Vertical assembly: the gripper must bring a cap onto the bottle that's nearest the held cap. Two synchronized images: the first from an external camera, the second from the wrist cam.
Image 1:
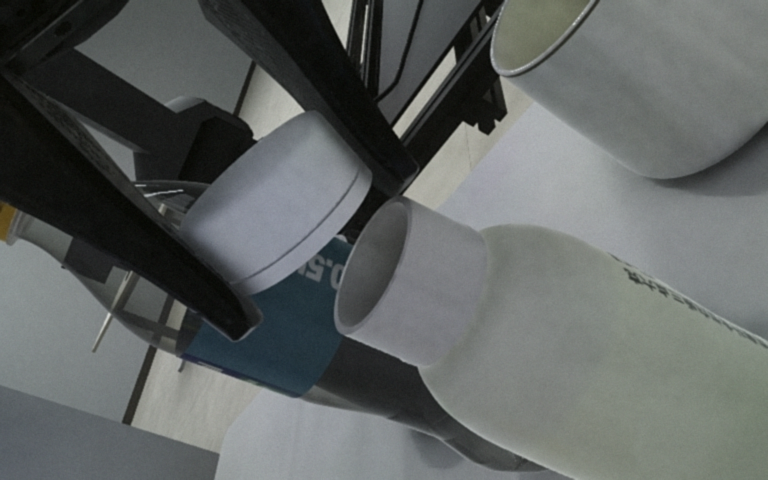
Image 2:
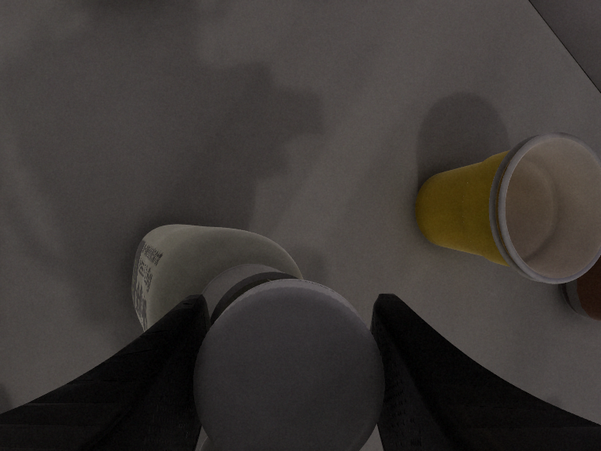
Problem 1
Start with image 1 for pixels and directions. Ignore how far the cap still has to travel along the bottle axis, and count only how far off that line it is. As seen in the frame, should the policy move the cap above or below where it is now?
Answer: Below

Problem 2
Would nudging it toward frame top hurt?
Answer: Yes

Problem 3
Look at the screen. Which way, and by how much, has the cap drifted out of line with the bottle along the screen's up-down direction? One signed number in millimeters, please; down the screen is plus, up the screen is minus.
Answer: -1 mm

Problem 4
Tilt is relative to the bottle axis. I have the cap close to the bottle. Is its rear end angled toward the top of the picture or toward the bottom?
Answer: Top

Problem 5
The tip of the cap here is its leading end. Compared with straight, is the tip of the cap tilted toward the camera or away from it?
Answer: The tip is tilted 4° away from the camera.

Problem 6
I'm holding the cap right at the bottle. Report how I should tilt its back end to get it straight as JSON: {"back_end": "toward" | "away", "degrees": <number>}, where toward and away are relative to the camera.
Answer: {"back_end": "away", "degrees": 4}

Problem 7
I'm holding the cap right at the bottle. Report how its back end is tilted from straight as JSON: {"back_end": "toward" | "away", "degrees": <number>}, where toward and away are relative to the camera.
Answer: {"back_end": "toward", "degrees": 4}

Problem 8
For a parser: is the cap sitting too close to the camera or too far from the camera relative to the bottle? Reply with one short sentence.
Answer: It is too far from the camera.
